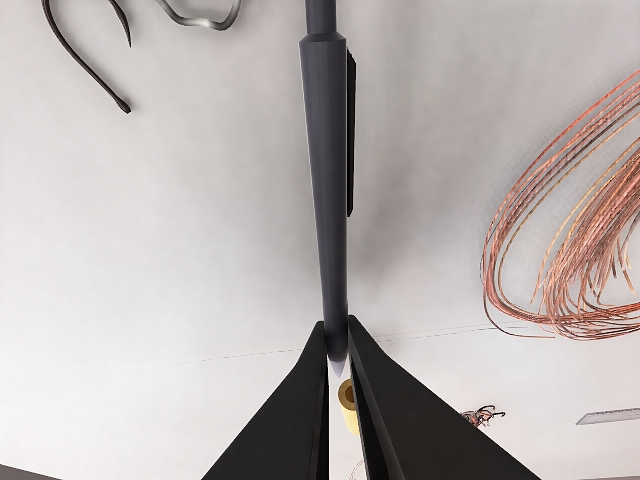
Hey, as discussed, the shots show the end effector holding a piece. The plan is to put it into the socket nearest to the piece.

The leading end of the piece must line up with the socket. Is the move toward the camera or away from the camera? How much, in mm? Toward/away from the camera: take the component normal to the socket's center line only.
toward, 3 mm
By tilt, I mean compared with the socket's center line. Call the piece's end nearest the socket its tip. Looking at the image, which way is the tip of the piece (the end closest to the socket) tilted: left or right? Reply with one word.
left
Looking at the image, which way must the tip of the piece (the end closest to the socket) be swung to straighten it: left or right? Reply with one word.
right
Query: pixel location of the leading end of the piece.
(338, 378)
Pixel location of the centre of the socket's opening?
(353, 393)
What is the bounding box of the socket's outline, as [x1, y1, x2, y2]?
[344, 385, 361, 403]
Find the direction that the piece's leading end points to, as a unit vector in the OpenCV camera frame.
[0.06, 0.77, 0.64]
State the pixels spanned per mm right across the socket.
2.0
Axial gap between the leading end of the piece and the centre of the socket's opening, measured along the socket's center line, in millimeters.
15 mm
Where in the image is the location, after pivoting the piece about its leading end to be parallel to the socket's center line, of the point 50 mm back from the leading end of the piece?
(323, 320)
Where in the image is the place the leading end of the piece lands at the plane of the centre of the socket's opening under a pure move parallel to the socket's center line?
(341, 390)
